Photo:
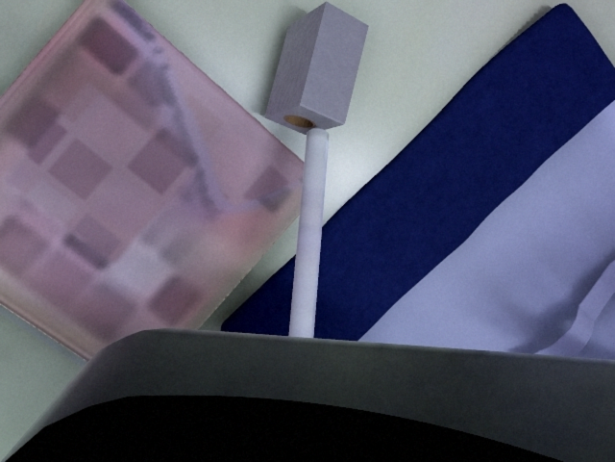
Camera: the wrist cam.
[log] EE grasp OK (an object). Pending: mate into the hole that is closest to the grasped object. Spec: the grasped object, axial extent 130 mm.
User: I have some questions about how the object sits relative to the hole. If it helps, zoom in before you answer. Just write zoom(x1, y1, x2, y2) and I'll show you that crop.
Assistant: zoom(240, 90, 360, 210)
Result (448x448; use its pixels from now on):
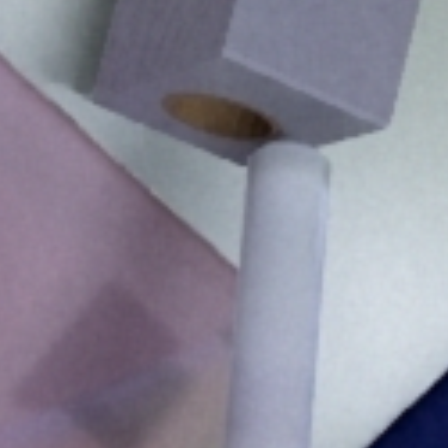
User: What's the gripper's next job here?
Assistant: Swing the object's rear end 8° left and 9° to the far side, pivoting on its leading end. Shift the object 6.6 mm left and 4.5 mm to the far side. Then slide it straight in.
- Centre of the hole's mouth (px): x=222, y=117
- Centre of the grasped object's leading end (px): x=290, y=152
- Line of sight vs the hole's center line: 73°
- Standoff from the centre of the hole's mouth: 2.8 mm
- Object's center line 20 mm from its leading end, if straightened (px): x=236, y=372
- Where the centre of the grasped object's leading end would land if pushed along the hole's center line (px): x=298, y=121
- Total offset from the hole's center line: 8.0 mm
